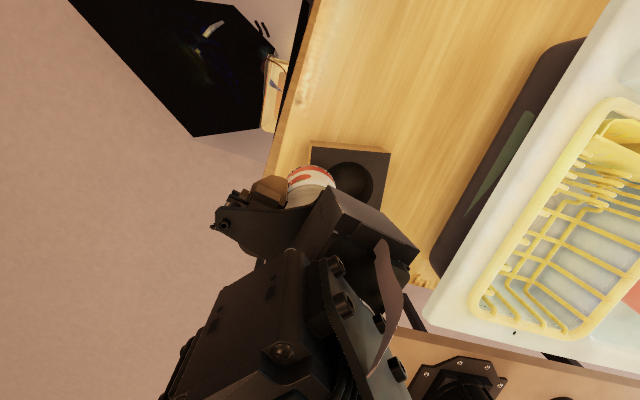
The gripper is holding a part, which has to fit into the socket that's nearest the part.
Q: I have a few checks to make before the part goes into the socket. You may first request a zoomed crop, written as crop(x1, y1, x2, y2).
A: crop(220, 100, 410, 290)
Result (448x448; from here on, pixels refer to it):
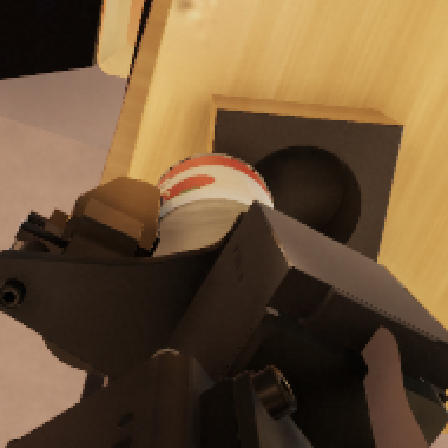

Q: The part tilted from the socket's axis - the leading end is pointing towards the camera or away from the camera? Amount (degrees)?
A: 1° away

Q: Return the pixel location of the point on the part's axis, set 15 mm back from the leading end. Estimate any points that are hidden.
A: (212, 227)

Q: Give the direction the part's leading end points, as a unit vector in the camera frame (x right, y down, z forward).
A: [-0.05, -0.35, 0.94]

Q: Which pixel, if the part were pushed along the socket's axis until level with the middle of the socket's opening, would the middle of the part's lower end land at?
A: (211, 211)

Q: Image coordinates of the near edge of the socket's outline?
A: (281, 148)

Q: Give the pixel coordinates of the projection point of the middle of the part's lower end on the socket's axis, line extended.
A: (299, 209)

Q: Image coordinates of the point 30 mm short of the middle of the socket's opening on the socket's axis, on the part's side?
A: (314, 237)

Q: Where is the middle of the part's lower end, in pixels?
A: (211, 213)

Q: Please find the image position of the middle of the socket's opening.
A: (298, 208)
